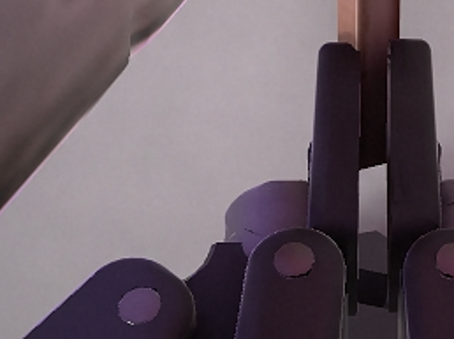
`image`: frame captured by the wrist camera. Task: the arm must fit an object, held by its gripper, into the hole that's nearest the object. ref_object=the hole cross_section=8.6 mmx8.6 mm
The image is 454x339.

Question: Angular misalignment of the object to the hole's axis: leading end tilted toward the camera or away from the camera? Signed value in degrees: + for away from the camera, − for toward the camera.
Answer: -8
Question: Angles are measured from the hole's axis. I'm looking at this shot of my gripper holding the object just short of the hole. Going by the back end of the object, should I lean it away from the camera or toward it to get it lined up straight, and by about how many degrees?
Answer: Toward the camera, 8°
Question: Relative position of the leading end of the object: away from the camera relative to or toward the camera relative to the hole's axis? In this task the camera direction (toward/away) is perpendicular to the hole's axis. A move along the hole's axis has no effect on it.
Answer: Toward
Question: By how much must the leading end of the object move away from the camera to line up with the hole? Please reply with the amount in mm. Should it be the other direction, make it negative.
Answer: 4
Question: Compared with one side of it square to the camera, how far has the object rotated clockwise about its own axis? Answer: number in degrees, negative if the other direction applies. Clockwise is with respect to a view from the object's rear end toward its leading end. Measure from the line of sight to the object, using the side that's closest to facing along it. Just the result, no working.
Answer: -27
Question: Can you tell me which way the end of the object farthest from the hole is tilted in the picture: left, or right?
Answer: Left
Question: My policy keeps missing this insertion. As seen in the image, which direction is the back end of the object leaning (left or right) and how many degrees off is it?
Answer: Left, 13 degrees
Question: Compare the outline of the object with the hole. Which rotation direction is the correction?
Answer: Clockwise
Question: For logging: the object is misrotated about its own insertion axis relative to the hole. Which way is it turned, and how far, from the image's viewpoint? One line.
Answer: counterclockwise 31 degrees
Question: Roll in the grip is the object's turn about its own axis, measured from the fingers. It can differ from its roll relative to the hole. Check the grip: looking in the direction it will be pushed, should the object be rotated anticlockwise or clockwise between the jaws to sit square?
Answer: It should be rotated clockwise between the jaws.
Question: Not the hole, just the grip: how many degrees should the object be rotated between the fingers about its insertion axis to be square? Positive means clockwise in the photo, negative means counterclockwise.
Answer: 26°
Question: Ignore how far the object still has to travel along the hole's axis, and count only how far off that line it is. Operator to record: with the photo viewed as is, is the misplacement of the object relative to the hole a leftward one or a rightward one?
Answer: Leftward
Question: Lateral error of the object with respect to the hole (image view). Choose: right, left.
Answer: Left
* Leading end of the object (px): [367, 156]
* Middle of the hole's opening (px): [368, 287]
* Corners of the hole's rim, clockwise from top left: [348, 266], [392, 275], [389, 309], [343, 299]
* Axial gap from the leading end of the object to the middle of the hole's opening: 33 mm
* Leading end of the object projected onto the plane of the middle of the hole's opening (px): [332, 292]
